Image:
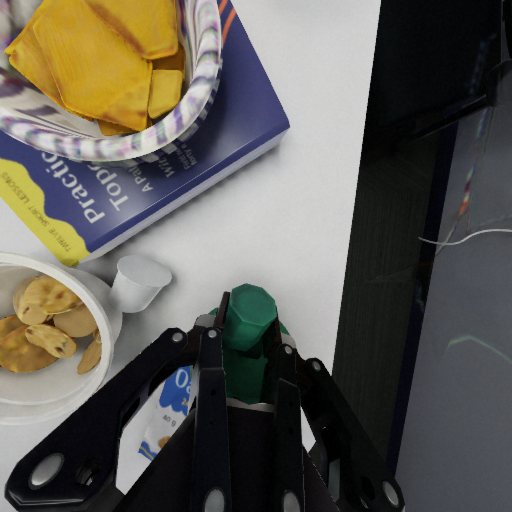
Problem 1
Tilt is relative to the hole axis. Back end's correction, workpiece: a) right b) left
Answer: b
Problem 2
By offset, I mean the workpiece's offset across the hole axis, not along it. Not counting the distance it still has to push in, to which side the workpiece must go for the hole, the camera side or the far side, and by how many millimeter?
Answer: To the far side, 4.1 mm.
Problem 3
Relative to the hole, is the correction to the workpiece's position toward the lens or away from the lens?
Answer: Away from the lens
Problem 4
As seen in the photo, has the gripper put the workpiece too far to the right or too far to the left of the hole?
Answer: It has put it too far to the left.
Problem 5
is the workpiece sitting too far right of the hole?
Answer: no
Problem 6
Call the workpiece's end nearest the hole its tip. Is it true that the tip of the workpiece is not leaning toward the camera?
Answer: Yes
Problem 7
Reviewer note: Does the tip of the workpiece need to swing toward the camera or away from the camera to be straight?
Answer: The tip needs to swing 7.8° toward the camera.
